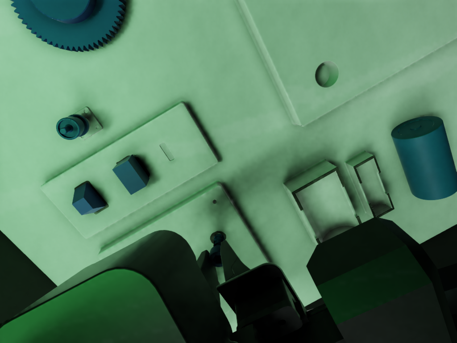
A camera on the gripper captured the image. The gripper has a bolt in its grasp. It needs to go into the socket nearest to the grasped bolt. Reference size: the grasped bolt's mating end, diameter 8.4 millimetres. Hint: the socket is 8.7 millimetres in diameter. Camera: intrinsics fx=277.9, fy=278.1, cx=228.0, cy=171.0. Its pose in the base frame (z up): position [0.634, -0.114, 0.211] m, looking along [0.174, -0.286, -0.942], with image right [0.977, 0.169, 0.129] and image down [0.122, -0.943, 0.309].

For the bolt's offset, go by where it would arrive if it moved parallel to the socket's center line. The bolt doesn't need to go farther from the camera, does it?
Yes, it does.

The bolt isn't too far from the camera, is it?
No, it isn't.

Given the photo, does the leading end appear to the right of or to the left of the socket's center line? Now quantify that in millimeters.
right, 1 mm

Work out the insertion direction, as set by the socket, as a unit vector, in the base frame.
[0.00, 0.00, -1.00]

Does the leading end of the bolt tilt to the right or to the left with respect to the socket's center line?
right

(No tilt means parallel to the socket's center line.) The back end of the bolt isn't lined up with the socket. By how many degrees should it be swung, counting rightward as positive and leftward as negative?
+6°

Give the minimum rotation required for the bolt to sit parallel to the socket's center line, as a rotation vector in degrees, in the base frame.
[-1, 6, 0]

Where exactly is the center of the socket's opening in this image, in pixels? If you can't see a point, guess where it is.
[218, 237]

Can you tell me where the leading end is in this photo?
[219, 238]

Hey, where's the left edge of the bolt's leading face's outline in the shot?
[214, 238]

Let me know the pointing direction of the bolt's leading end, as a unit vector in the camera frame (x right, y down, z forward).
[-0.02, -0.31, 0.95]

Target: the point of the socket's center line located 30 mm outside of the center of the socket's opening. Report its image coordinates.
[222, 260]

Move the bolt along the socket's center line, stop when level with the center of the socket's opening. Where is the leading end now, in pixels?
[218, 235]
